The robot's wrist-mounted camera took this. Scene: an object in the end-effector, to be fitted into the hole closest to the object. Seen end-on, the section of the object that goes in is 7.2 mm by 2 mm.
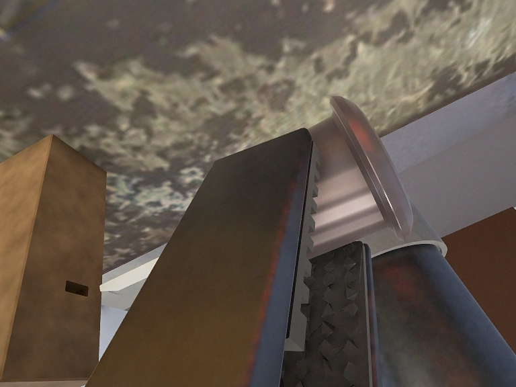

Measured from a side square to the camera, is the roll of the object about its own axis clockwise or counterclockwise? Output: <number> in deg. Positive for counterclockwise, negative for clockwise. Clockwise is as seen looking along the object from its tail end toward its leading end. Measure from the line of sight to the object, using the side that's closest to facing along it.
-20

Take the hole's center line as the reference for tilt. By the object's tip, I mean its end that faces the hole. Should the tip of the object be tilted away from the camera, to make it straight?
No

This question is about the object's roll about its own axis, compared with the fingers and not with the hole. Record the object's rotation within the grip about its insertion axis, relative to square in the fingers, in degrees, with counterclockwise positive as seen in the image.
+31°

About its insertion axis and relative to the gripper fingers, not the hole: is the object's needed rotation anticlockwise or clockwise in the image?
clockwise

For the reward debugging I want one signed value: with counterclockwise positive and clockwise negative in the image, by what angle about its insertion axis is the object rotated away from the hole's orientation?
12°

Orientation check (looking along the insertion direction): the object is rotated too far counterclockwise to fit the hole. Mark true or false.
True
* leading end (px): (109, 288)
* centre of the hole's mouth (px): (77, 288)
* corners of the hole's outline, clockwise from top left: (66, 280), (88, 286), (87, 296), (64, 291)
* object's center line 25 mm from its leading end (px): (167, 260)
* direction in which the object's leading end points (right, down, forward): [-0.86, 0.43, 0.29]
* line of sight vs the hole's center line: 47 degrees
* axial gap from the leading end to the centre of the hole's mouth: 11.3 mm
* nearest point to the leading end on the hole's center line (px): (104, 275)
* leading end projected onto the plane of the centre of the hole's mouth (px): (81, 300)
